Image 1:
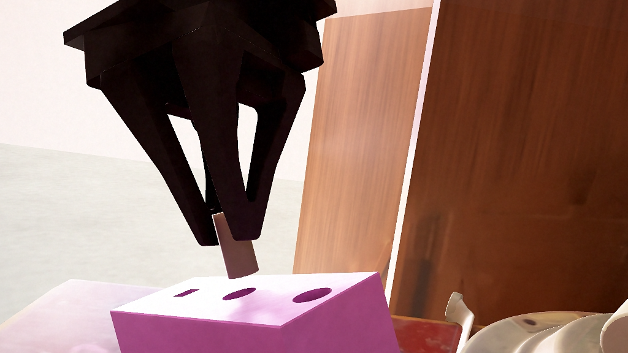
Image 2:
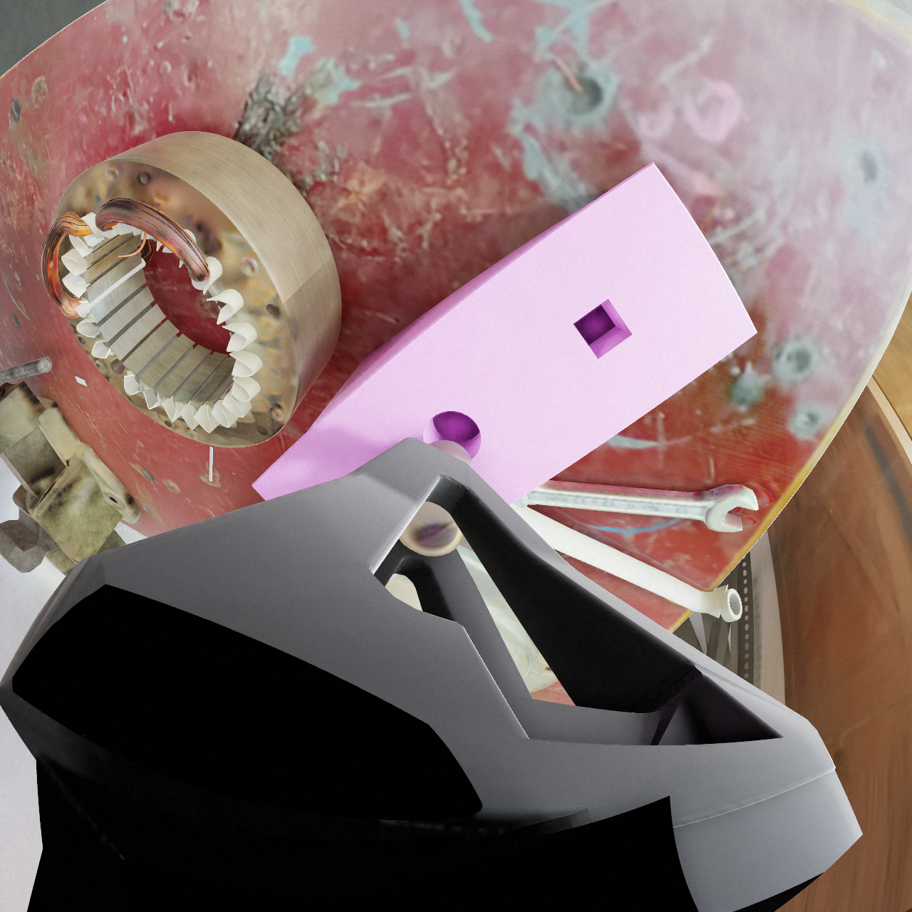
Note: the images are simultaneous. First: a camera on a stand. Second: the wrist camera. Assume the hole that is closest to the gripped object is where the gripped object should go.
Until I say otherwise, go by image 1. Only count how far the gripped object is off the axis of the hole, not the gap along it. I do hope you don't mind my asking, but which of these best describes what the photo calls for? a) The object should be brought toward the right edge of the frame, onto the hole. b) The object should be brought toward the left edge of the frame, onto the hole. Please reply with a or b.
b

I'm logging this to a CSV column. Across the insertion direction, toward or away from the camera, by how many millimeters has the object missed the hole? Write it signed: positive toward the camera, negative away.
1.4

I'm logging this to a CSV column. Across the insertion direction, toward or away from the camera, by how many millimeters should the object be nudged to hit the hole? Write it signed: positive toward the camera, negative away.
-1.4
